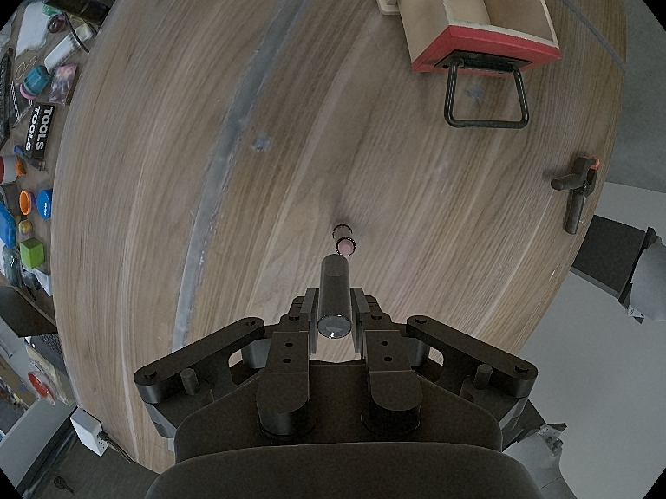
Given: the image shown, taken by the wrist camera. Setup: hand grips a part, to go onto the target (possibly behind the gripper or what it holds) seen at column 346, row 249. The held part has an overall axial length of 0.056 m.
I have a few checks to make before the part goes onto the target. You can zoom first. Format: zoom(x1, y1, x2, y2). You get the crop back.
zoom(280, 210, 380, 310)
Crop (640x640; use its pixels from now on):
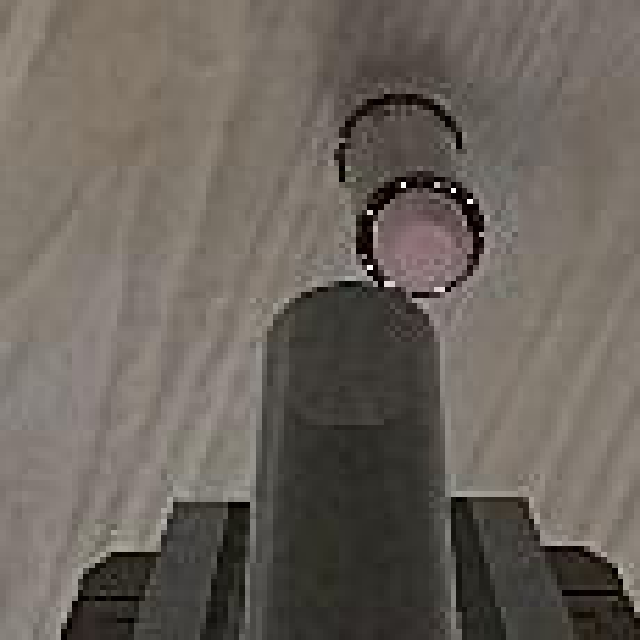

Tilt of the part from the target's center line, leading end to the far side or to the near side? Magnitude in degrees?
Near side, 12.7 degrees

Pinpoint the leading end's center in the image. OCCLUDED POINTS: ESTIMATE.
[351, 356]

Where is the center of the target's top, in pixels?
[424, 253]

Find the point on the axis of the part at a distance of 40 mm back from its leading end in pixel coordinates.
[350, 614]

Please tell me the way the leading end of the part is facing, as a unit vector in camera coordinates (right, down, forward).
[0.01, -0.51, 0.86]

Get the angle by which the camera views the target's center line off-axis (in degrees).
17.7 degrees

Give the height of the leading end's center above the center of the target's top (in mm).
25 mm

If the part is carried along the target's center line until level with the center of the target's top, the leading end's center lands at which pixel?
[344, 282]

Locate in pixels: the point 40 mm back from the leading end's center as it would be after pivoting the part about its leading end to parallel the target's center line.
[367, 524]
